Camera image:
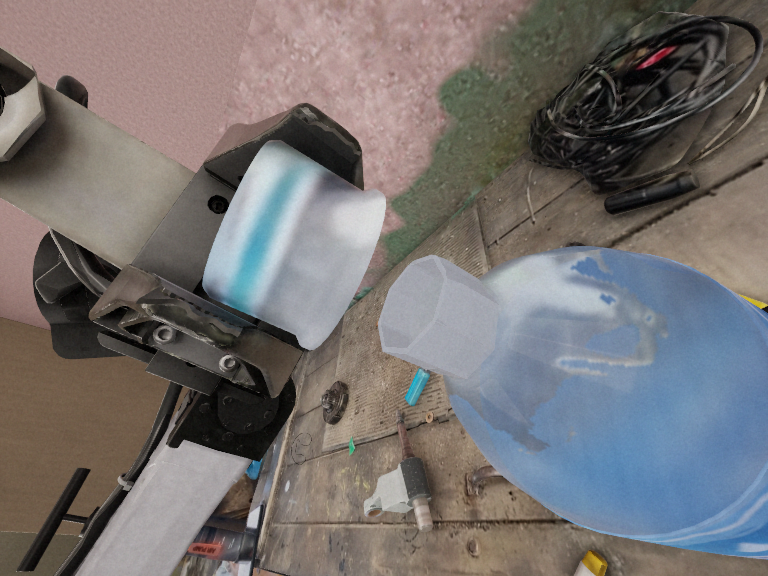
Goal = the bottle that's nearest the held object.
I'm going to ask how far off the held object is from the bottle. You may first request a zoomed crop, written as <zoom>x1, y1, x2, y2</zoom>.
<zoom>210, 120, 610, 520</zoom>
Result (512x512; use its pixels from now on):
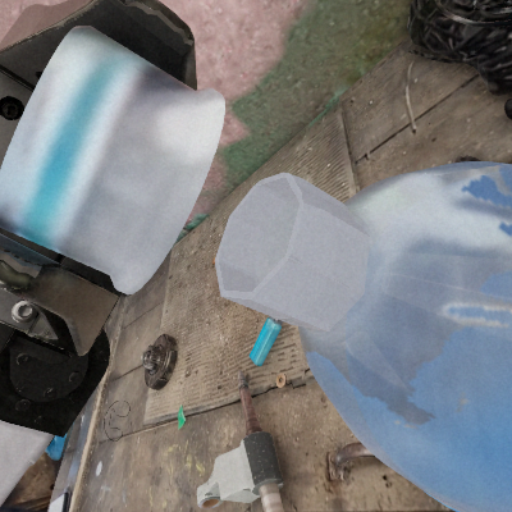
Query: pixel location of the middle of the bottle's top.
[253, 234]
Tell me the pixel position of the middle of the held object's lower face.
[168, 191]
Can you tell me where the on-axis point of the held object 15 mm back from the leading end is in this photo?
[76, 149]
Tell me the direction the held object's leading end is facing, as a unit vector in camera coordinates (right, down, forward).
[0.85, 0.39, 0.35]
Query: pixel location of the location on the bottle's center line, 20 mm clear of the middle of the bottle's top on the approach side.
[165, 192]
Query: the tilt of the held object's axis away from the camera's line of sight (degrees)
78
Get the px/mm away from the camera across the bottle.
2.5
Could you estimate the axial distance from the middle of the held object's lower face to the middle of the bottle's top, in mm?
22
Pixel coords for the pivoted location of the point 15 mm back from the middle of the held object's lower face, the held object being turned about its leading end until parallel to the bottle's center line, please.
[77, 147]
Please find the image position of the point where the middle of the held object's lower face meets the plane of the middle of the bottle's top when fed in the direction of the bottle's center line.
[272, 242]
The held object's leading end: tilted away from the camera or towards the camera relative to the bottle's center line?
Towards
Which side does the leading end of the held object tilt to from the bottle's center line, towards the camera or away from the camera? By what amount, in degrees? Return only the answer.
5 degrees towards
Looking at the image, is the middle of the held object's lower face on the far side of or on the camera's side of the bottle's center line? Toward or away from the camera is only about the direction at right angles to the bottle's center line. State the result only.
Camera's side
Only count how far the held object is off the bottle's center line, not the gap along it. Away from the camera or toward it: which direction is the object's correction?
Away from the camera.
